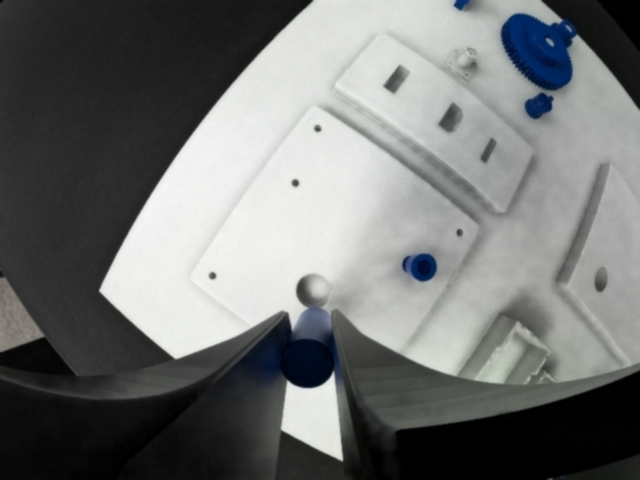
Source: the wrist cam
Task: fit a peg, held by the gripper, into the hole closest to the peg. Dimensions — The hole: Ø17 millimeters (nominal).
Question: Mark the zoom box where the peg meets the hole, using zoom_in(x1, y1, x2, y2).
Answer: zoom_in(230, 250, 390, 410)
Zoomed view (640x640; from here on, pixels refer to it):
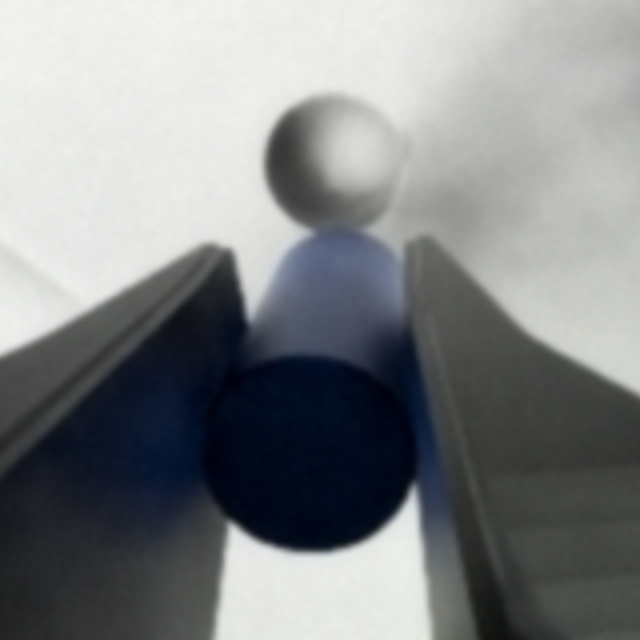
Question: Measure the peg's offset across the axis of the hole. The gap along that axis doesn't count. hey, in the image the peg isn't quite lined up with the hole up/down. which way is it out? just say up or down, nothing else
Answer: down
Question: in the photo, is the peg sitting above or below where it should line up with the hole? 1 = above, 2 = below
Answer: 2
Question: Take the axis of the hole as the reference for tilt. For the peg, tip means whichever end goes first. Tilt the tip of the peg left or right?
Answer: Left
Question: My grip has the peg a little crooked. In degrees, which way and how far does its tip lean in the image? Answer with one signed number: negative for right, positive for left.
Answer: -3°
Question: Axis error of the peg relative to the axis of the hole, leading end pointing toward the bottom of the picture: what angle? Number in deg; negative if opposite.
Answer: 1
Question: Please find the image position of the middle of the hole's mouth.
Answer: [336, 163]
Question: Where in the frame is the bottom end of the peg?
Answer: [340, 298]
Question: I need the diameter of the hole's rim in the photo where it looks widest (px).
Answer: 143
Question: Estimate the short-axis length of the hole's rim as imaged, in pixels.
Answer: 140
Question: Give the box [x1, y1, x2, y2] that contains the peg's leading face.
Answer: [268, 228, 413, 366]
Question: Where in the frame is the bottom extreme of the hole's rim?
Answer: [336, 233]
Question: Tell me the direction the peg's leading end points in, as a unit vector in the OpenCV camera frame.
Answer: [0.03, 0.03, 1.00]
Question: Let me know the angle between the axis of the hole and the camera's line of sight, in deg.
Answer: 9
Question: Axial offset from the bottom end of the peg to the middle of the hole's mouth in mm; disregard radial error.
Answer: Hard to tell from nearly end-on: probably 11 to 27 mm. A side view would help.
